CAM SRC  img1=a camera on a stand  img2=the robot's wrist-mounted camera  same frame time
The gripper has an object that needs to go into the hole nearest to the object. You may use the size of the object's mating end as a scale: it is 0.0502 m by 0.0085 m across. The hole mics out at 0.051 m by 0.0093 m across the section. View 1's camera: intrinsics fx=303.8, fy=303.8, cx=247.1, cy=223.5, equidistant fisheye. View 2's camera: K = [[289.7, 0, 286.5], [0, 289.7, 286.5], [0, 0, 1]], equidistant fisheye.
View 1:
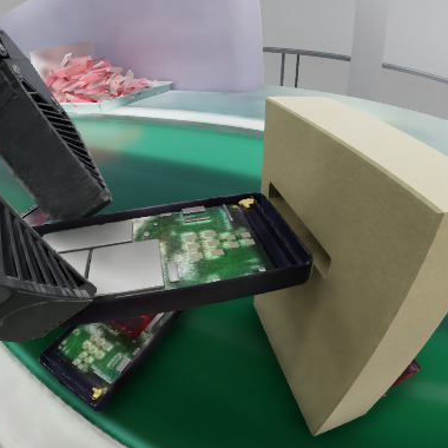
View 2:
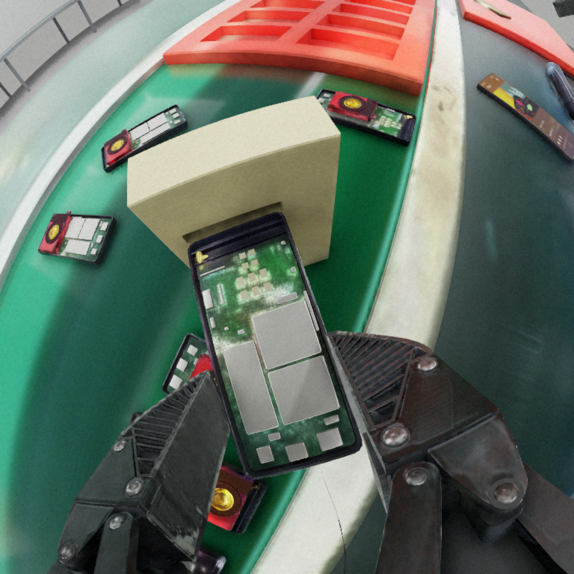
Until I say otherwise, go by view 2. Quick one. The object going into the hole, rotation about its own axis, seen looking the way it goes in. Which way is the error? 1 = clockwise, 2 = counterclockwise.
2
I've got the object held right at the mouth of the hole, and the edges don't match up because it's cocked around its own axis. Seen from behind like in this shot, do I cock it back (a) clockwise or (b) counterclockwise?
a
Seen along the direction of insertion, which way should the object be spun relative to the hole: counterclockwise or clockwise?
It should be spun clockwise.
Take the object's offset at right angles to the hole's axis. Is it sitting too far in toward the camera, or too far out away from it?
Too far out away from it
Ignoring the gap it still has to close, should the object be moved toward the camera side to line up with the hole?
Yes
